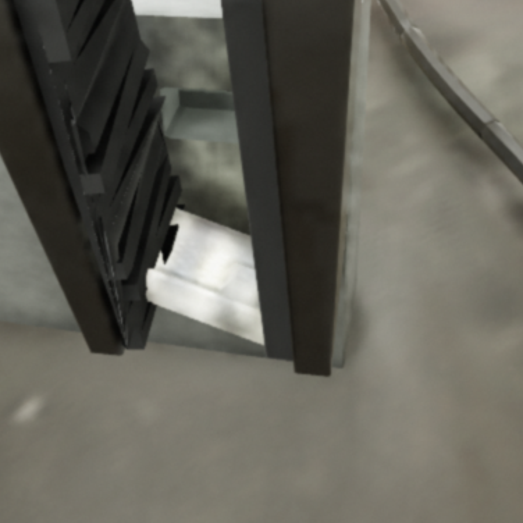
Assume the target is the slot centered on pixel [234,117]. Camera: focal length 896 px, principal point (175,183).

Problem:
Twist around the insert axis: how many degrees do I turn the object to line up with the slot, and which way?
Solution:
21°, counterclockwise
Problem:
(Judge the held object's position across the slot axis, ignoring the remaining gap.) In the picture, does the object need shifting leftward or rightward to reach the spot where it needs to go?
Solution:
It needs shifting leftward.
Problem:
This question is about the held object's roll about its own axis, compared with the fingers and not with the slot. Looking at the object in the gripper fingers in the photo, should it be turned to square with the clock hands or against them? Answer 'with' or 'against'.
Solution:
against
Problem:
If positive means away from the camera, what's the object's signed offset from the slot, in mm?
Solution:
+10.8 mm
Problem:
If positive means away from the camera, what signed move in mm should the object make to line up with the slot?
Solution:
-10.8 mm
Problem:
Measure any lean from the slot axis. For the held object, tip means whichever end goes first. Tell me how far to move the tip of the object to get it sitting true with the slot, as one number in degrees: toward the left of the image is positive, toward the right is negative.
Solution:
-2°
